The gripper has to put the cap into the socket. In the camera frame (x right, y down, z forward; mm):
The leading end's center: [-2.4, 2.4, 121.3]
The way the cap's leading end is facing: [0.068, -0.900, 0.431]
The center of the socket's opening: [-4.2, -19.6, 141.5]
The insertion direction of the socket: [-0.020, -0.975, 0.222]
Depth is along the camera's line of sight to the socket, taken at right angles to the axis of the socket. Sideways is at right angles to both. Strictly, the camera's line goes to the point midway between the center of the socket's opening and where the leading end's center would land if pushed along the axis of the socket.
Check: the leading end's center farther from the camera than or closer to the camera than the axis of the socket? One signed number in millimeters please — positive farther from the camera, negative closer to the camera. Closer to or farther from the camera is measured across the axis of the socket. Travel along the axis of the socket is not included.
-14.9
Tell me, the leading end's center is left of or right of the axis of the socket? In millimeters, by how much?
1.0 mm right
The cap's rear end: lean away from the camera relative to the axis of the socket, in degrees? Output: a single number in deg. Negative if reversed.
-13
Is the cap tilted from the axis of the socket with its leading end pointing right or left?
Right
